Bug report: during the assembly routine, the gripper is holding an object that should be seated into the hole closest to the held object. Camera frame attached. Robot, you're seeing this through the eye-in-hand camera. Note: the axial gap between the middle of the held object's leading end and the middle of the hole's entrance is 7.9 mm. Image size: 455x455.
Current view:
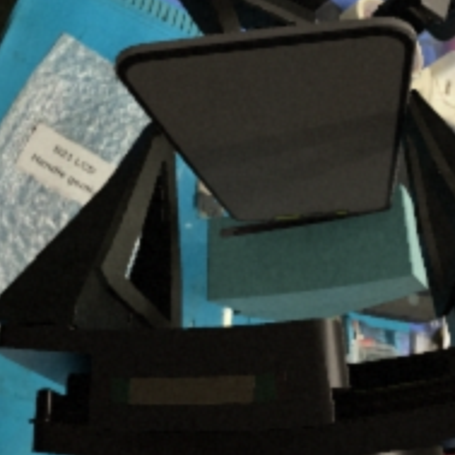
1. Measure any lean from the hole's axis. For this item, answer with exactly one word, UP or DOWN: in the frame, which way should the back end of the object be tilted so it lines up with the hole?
UP
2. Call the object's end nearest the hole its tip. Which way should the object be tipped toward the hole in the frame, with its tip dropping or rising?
dropping
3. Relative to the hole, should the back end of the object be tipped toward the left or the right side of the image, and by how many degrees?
Toward the left side, 15 degrees
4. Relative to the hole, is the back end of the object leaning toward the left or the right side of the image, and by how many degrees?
Toward the right side, 15 degrees
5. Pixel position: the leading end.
(311, 214)
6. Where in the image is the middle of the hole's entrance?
(301, 221)
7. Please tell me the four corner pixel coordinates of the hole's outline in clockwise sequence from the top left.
(232, 227), (375, 203), (376, 211), (232, 235)
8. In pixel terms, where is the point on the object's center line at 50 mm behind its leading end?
(300, 179)
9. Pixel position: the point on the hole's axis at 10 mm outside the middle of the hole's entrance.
(293, 214)
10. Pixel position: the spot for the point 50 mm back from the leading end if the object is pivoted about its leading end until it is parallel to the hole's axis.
(266, 175)
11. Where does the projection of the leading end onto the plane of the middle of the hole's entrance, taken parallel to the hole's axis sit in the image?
(317, 219)
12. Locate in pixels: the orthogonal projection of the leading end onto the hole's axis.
(295, 216)
